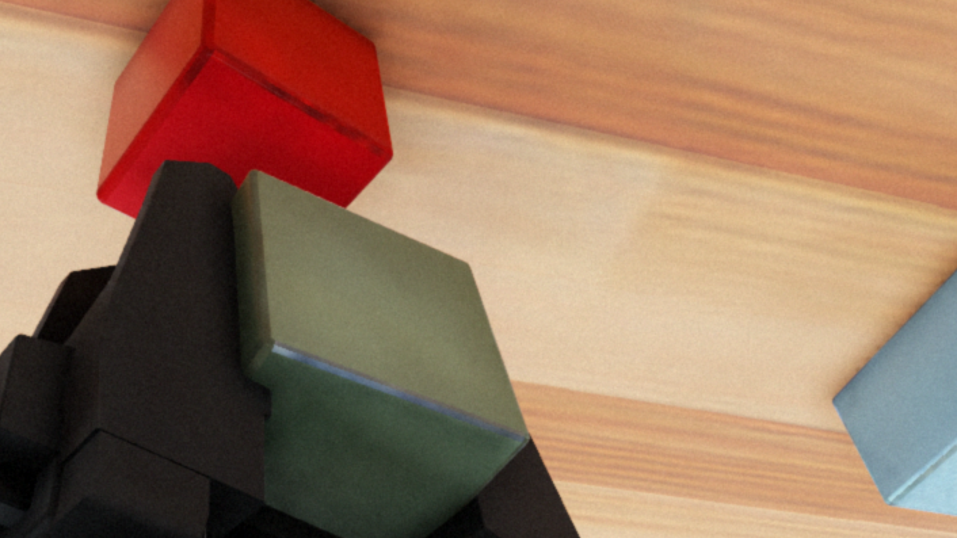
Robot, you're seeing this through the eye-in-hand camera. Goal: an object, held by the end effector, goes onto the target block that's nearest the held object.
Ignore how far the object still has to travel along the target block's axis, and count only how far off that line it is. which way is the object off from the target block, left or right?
right
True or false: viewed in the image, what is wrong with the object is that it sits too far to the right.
True
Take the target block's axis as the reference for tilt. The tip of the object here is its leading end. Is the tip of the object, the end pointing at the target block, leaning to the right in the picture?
No
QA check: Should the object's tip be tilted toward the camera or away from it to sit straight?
The tip should be tilted 5° toward the camera.
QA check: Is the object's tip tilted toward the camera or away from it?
The tip is tilted 5° away from the camera.
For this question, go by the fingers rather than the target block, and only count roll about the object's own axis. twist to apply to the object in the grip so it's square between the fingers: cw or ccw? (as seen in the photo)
cw
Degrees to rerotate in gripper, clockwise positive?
+9°
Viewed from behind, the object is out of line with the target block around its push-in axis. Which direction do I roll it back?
Clockwise
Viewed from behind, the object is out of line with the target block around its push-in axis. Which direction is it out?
Counterclockwise
